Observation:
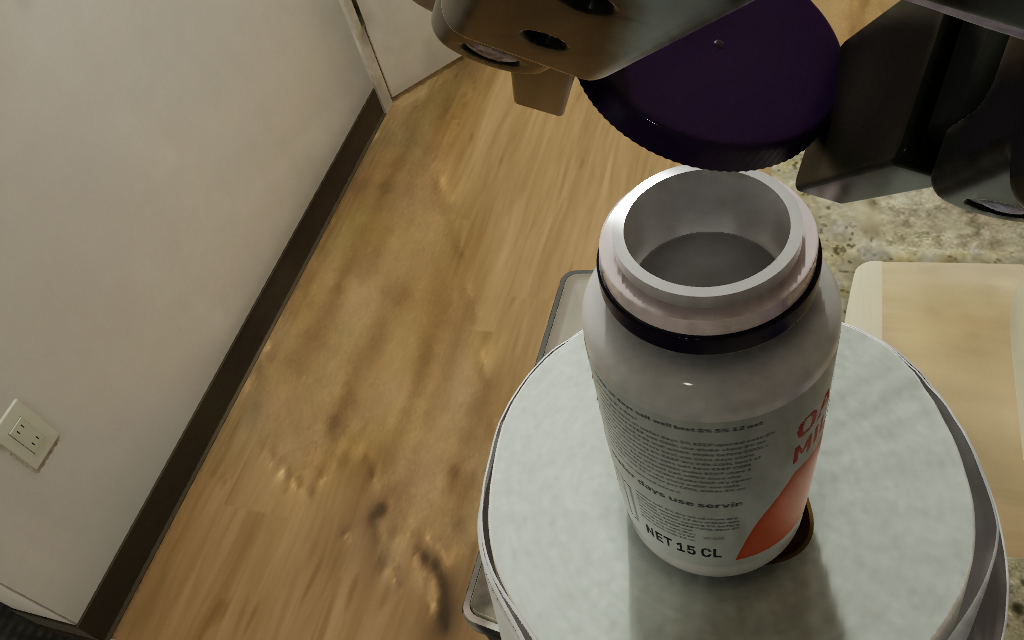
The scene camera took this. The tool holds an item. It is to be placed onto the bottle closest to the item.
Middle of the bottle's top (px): (705, 223)
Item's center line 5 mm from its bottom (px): (714, 37)
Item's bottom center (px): (702, 64)

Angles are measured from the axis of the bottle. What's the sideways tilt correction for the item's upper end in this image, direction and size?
Left, 21°
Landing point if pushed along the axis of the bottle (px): (705, 224)
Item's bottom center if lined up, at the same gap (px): (701, 63)

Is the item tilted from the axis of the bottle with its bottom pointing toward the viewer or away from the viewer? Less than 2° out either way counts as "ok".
Away

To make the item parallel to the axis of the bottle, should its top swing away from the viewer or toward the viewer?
Away
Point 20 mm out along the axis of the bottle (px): (702, 133)
